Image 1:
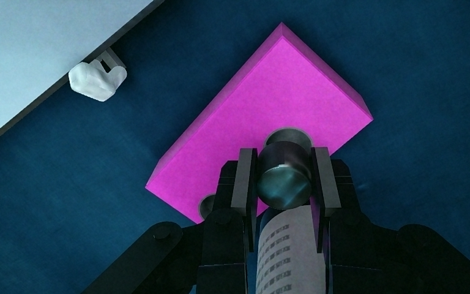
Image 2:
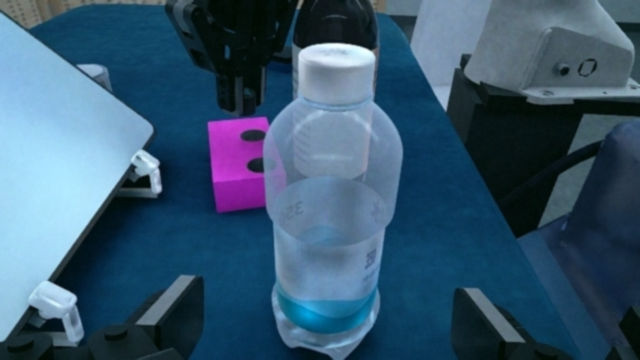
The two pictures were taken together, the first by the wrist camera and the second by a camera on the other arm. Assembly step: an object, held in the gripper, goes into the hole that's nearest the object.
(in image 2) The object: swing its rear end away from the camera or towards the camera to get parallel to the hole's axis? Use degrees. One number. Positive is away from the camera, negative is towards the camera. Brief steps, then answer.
If it were straight, the object would be seen about 66° from end-on
It's seen about 63° from end-on
Its rear end leans 66 - 63 = 3° towards the camera, so its leading end points away from the camera
Answer: +3
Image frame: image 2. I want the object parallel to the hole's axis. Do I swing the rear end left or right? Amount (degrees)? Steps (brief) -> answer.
Leading end at [243, 110]
10 mm back along its center line: [243, 100]
If it were straight, that would be at [242, 100]
The difference has a component of 0.7 px right
At about 1.14 px/mm, that's 0.7 / 1.14 = 0.6 mm
Its rear end leans asin(0.6 / 10) = 3° that way, so its leading end points left
Answer: left, 3°
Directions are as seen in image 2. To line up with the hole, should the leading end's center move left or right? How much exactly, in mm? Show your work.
Leading end at [243, 110], hole at [253, 135]
Gap along the axis ≈ 24.0 mm
Pushed straight in, it lands at [245, 134]
Its miss has a component of 7.8 px left
Scale that way ≈ 1.08 px/mm
Offset = 7.8 / 1.08 = 7.2 mm
Answer: right, 7.2 mm
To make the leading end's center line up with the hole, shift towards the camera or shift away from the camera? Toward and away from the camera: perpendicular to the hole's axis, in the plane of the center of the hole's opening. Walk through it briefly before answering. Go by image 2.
Image 2: leading end at [243, 110], hole at [253, 135]
Image 1: leading end at [283, 162], hole at [288, 149]
Let g be the gap along the axis, d the offset away from image 2's camera, and s the offset to the right in image 2
s ≈ -7.2 mm
In image 2 it looks 22.5 mm out along the axis: 0.89 g + 0.46 d = 22.5
In image 1 it looks 5.5 mm out along the axis: 0.49 g - 0.55 d + 0.68 s = 5.5
Solving: g = 24.0 mm, d = 2.5 mm
Answer: towards
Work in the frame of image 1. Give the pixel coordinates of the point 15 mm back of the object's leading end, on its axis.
[284, 184]
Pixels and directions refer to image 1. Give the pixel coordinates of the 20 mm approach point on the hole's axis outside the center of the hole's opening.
[289, 171]
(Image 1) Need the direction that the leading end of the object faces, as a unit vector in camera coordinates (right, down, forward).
[0.09, -0.55, 0.83]
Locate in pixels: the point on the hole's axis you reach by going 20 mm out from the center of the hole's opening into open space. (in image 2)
[251, 115]
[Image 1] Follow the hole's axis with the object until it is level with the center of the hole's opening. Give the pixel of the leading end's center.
[282, 136]
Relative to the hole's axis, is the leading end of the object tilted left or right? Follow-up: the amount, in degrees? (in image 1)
0°
